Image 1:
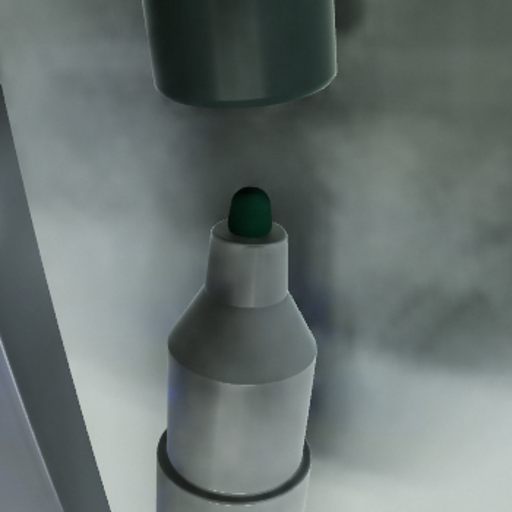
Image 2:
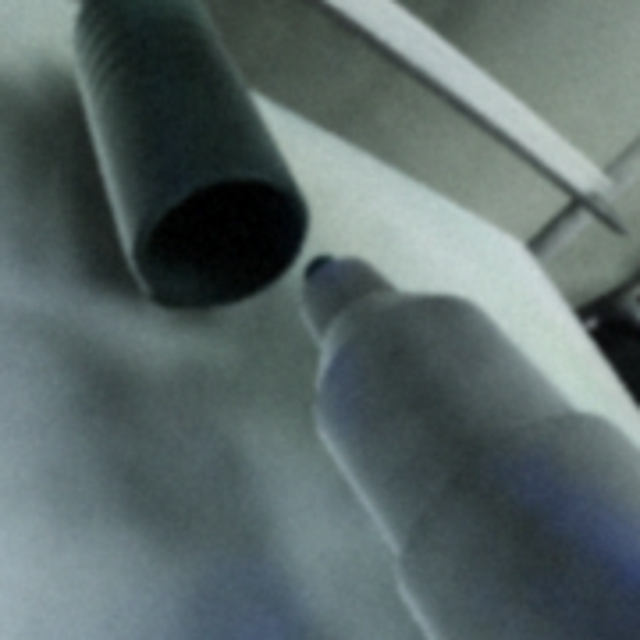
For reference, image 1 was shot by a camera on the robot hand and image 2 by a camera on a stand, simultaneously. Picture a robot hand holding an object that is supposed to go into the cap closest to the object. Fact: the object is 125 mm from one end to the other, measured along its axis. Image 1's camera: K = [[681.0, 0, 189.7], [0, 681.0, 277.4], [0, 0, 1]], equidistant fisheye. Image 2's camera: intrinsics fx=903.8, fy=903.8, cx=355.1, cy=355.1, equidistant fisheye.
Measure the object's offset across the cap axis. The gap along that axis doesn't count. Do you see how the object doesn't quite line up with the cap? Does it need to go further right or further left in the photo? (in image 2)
It needs to go further left.
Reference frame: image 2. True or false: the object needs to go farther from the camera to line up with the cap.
True
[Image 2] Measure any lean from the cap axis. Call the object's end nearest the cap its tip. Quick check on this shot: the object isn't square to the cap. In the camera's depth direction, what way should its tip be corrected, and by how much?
Toward the camera, 9.0°
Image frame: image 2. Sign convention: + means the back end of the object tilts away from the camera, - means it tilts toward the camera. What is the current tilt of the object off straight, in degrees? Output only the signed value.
-9.0
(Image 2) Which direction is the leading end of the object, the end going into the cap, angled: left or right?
left
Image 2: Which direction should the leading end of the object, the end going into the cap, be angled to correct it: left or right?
right
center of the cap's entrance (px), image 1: (245, 77)
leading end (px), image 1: (251, 188)
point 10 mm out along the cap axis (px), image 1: (253, 172)
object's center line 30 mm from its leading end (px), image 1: (234, 448)
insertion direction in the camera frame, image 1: [-0.12, -0.82, -0.56]
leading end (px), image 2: (317, 266)
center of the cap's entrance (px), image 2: (225, 245)
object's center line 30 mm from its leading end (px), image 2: (513, 515)
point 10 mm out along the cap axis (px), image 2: (257, 323)
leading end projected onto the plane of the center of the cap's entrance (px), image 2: (287, 205)
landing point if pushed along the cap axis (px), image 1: (244, 102)
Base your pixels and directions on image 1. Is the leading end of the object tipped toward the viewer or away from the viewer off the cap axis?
away
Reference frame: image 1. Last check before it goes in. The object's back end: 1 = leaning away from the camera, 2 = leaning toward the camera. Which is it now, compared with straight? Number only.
2
